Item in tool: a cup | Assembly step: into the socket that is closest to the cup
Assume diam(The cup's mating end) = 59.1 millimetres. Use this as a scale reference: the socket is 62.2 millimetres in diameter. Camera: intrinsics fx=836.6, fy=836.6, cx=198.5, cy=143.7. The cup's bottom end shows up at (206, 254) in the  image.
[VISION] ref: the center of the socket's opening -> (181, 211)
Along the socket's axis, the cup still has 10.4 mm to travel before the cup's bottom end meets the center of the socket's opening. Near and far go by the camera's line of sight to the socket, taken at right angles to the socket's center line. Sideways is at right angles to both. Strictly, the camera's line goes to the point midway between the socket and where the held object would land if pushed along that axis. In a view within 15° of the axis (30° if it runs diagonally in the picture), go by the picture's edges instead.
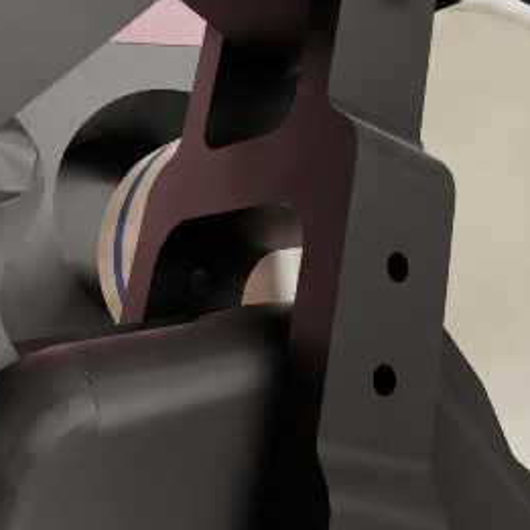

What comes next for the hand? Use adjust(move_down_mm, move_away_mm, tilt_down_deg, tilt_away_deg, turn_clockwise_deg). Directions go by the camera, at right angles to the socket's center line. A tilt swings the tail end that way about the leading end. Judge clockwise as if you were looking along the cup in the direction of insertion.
adjust(-11.3, 5.1, -11, 1, 0)
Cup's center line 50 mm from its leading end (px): (346, 253)
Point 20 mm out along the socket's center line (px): (217, 189)
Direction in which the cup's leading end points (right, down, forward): [-0.47, 0.12, 0.87]
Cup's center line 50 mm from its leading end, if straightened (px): (326, 197)
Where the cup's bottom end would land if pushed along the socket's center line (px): (187, 263)
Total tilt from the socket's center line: 12°
